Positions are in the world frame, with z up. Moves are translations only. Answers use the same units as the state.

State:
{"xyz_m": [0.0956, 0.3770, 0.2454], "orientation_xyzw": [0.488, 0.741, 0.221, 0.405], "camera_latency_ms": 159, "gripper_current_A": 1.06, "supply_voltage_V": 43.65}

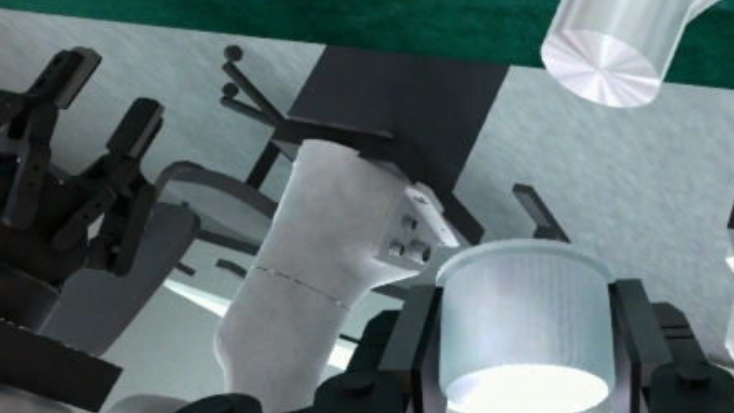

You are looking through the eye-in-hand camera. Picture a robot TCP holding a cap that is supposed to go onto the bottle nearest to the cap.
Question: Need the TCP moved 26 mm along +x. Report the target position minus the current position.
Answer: [0.0260, 0.0000, 0.0000]
